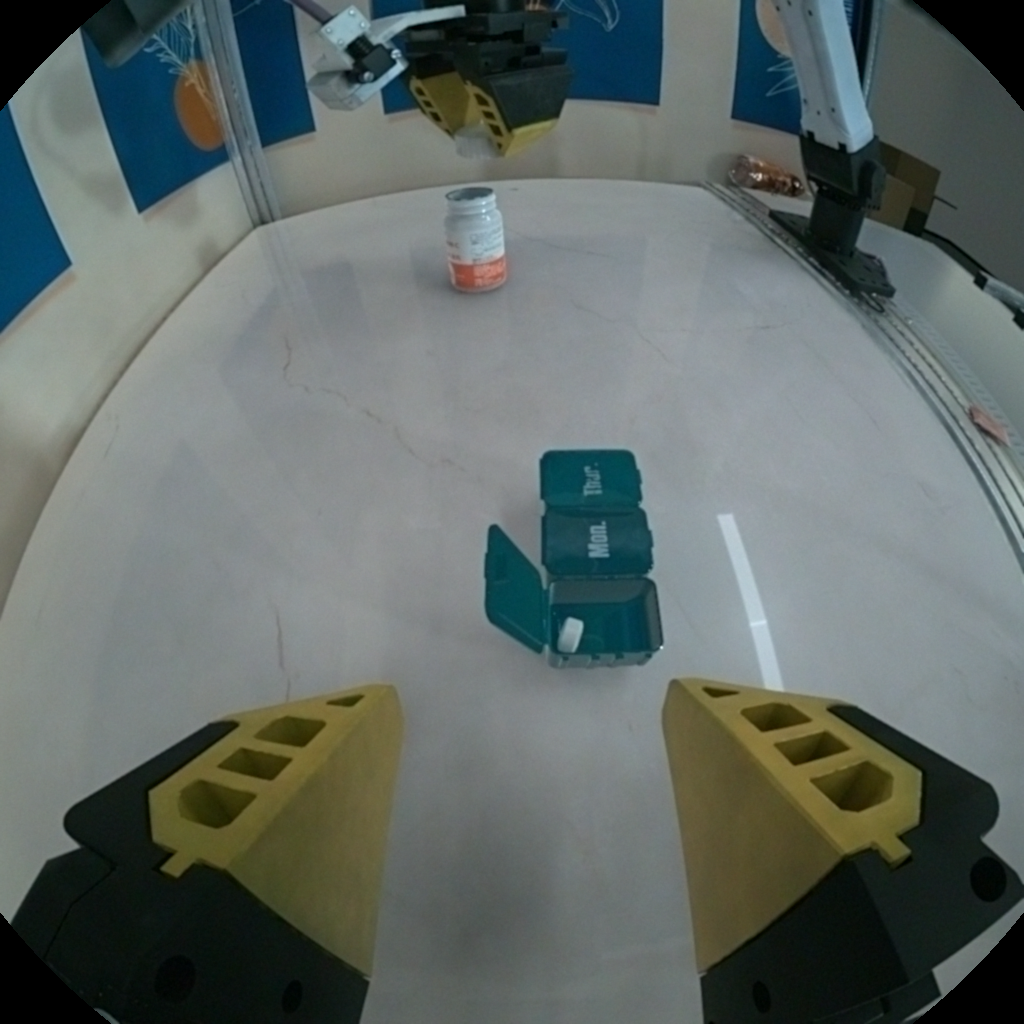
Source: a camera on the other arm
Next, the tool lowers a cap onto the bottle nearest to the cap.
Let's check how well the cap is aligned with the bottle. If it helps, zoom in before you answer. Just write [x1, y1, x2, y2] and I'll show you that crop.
[380, 110, 560, 290]
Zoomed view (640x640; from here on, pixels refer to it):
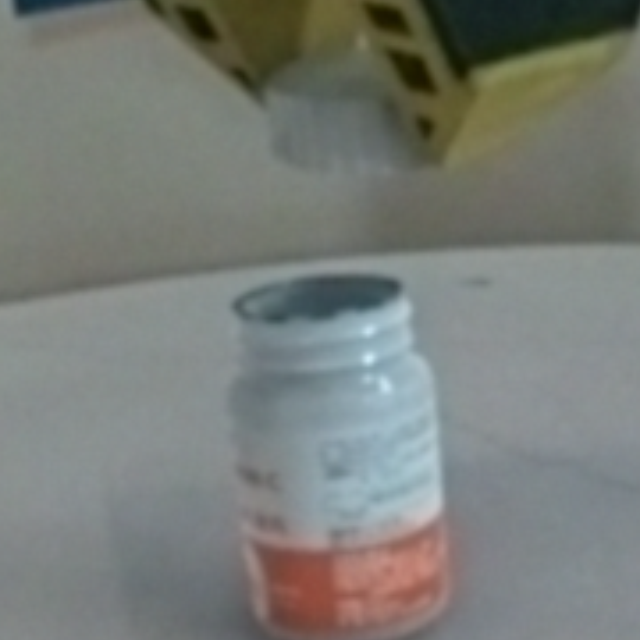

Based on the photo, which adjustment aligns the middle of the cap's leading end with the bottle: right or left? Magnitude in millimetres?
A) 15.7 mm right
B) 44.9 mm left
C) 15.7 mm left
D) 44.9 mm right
C

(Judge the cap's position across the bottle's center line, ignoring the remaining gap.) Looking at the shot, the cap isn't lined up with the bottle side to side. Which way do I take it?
Left

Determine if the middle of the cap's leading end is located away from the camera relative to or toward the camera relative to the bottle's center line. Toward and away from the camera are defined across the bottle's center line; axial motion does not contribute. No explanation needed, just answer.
toward

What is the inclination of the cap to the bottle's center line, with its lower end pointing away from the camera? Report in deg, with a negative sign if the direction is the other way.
9

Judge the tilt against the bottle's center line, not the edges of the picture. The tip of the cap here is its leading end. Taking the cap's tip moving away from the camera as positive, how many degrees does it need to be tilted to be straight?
-9°

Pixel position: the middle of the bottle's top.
[317, 294]

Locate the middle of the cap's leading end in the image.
[385, 140]

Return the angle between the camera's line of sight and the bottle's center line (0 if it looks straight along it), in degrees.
76°

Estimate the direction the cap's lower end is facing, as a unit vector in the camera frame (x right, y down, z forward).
[0.03, 0.43, 0.90]

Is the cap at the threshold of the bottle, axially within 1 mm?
no

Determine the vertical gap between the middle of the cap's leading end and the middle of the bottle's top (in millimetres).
35.1 mm

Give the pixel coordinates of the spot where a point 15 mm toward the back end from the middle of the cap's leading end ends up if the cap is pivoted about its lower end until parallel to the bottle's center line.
[379, 68]

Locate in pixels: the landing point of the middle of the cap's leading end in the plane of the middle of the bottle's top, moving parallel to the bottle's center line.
[398, 304]
